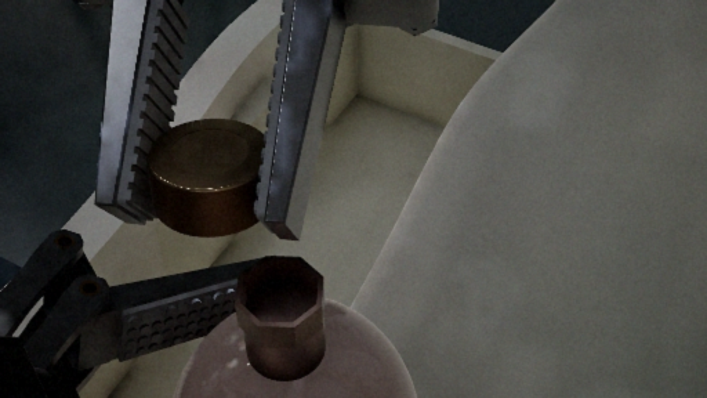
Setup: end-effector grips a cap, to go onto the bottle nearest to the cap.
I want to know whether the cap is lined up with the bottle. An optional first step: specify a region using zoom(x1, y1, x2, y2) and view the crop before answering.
zoom(0, 58, 340, 398)
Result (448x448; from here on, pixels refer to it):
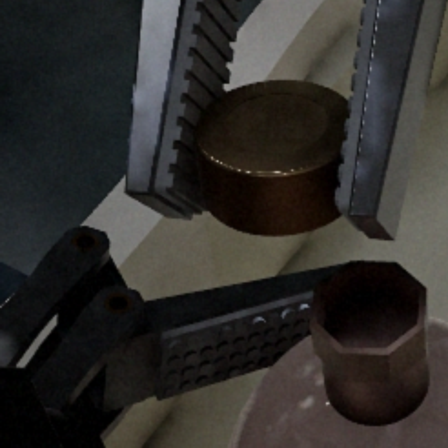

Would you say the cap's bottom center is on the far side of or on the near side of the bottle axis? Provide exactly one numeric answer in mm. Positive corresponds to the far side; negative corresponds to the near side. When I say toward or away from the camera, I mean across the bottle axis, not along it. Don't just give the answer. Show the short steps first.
Bottom at (282, 187), bottle at (368, 306)
Gap along the axis ≈ 25.4 mm
Pushed straight on, it lands at (297, 271)
Its miss has a component of 44.8 px to the far side
Scale that way ≈ 4.04 px/mm
Offset = 44.8 / 4.04 = 11.1 mm
=> 11.1

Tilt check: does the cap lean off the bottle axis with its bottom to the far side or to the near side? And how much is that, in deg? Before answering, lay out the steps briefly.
Bottom at (282, 187)
10 mm back along its center line: (278, 143)
If it were straight, that would be at (275, 149)
The difference has a component of 6.7 px to the far side
At about 4.02 px/mm, that's 6.7 / 4.02 = 1.7 mm
Its top leans asin(1.7 / 10) = 10° that way, so its bottom points to the near side
=> Near side, 10°
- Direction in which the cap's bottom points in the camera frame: [-0.02, 0.78, 0.62]
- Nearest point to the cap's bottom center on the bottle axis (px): (358, 222)
